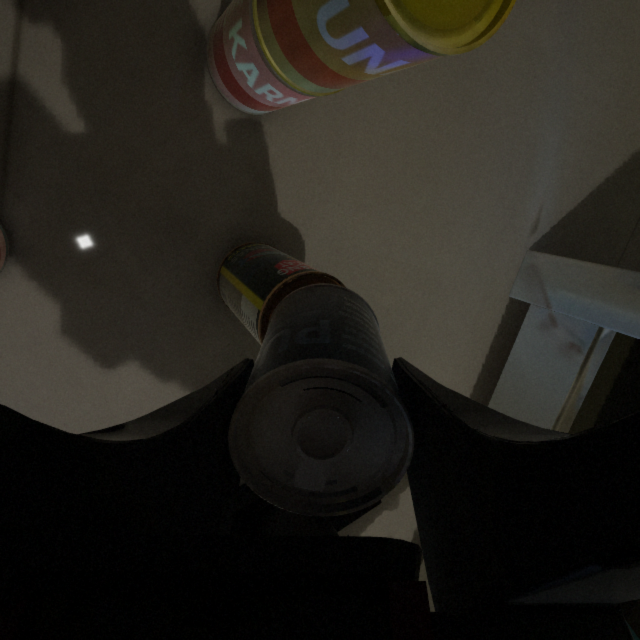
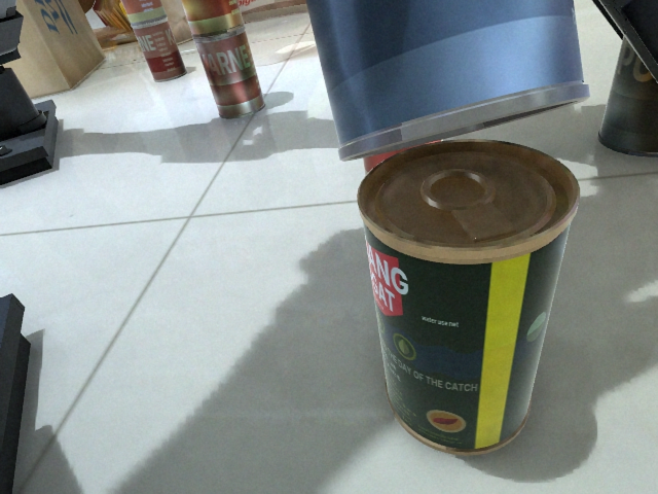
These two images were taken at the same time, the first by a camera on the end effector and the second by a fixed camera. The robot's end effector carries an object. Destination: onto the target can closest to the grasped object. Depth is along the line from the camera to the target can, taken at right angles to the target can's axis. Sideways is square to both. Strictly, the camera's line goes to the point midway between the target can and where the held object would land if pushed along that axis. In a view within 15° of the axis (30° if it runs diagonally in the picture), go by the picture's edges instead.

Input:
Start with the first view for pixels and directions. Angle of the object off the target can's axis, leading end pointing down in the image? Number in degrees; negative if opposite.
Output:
-18
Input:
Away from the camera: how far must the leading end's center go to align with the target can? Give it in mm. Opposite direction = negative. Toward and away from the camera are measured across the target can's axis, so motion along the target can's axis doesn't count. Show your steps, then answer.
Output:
The first view: leading end at (323, 337), target can at (309, 323)
The second view: leading end at (453, 134), target can at (460, 183)
Let g be the gap along the axis, d the offset away from the first view's camera, and s the offset downward in the first view
s ≈ 1.3 mm
In the first view it looks 9.3 mm out along the axis: 0.55 g + 0.84 d - 0.01 s = 9.3
In the second view it looks 11.3 mm out along the axis: 0.86 g - 0.49 d + 0.15 s = 11.3
Solving: g = 14.0 mm, d = 1.9 mm
So: -1.9
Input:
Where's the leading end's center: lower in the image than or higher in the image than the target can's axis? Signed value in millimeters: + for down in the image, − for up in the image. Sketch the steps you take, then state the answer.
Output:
Leading end at (323, 337), target can at (309, 323)
Gap along the axis ≈ 14.1 mm
Pushed straight on, it lands at (310, 327)
Its miss has a component of 2.6 px down in the image
Scale that way ≈ 1.98 px/mm
Offset = 2.6 / 1.98 = 1.3 mm
So: 1.3
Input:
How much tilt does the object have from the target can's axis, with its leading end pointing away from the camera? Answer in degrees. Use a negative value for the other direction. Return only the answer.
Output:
22
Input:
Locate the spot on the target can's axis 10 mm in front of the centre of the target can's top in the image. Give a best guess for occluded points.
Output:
(318, 330)
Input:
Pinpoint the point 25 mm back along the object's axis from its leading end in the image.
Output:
(322, 361)
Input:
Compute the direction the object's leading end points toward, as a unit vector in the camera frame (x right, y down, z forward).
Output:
[0.02, -0.35, 0.94]
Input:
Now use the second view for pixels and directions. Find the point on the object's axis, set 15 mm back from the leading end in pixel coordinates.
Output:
(441, 66)
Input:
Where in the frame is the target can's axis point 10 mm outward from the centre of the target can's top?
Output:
(461, 147)
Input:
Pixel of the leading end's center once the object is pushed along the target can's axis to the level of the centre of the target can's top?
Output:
(452, 187)
